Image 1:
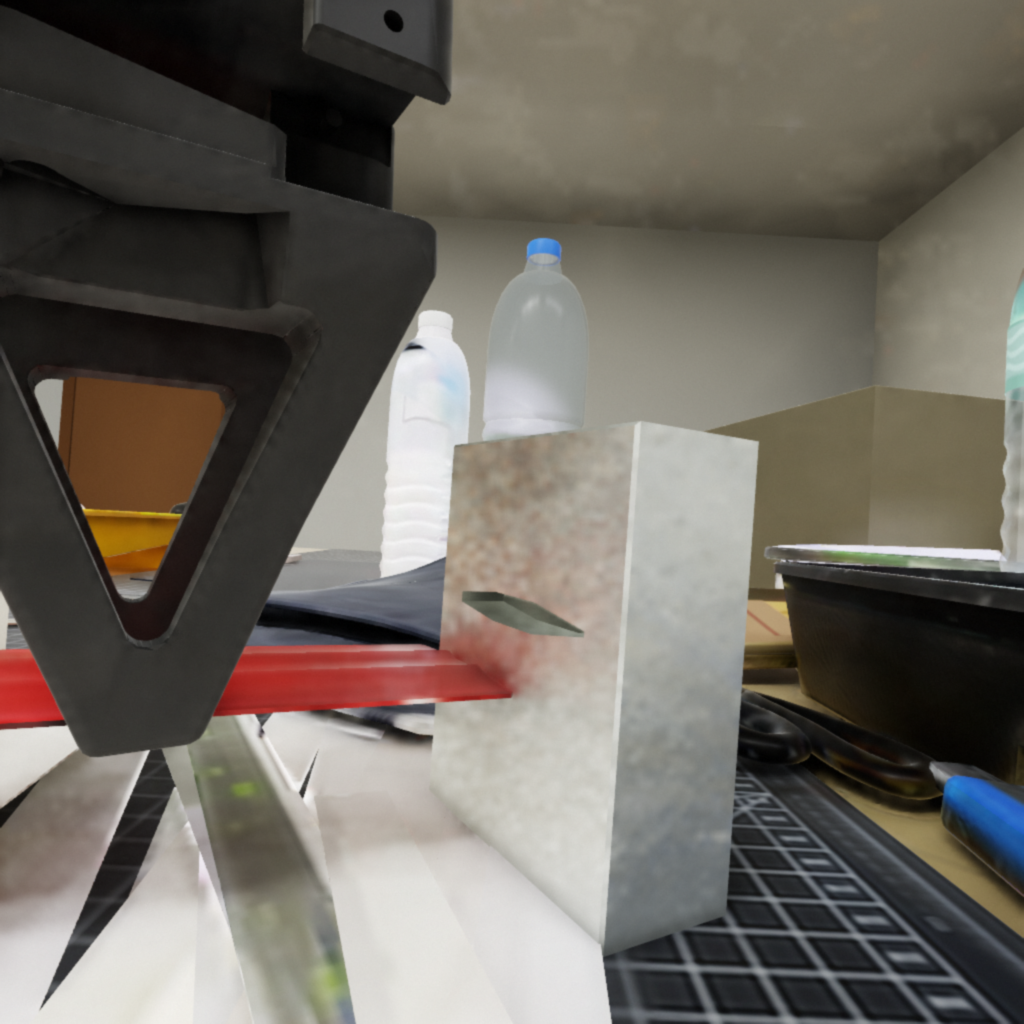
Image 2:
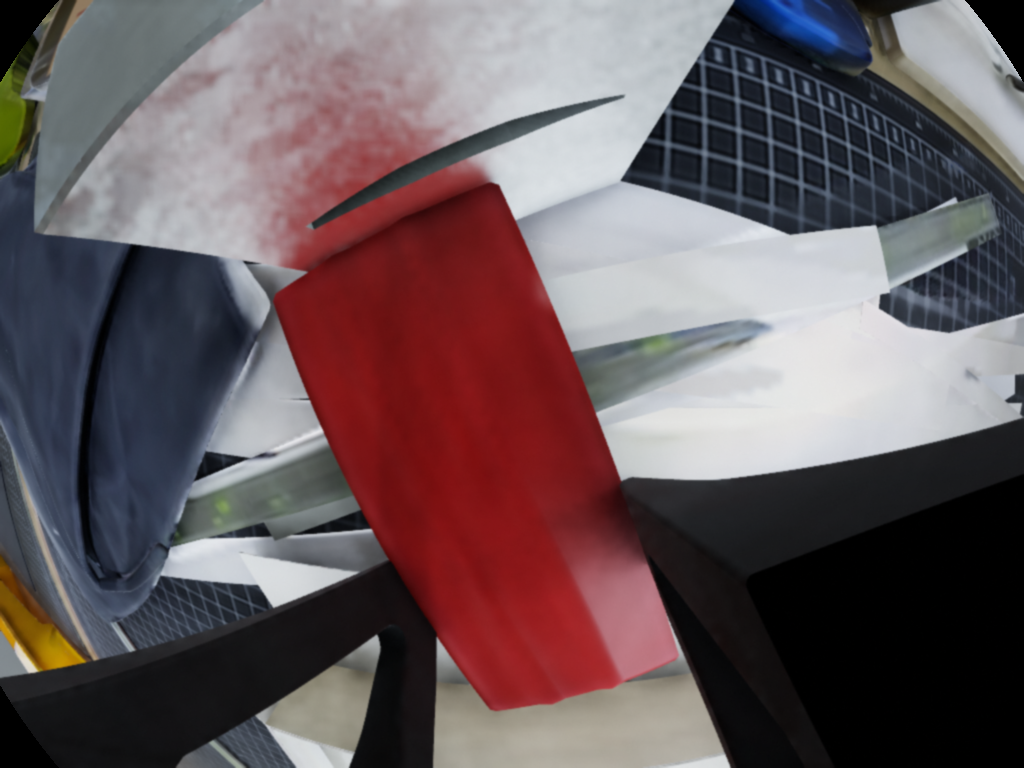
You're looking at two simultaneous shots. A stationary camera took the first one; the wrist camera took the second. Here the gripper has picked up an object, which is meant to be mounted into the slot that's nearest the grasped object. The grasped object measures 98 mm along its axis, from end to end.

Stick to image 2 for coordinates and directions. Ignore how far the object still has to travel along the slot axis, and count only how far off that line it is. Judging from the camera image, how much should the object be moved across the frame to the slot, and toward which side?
16.0 mm toward the right
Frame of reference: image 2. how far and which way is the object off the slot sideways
16.0 mm left
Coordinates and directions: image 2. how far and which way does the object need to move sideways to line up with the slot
16.0 mm right
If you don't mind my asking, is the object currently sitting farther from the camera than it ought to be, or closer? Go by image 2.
farther
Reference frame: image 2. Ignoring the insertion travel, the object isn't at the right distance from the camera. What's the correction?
Bring it closer to the camera.
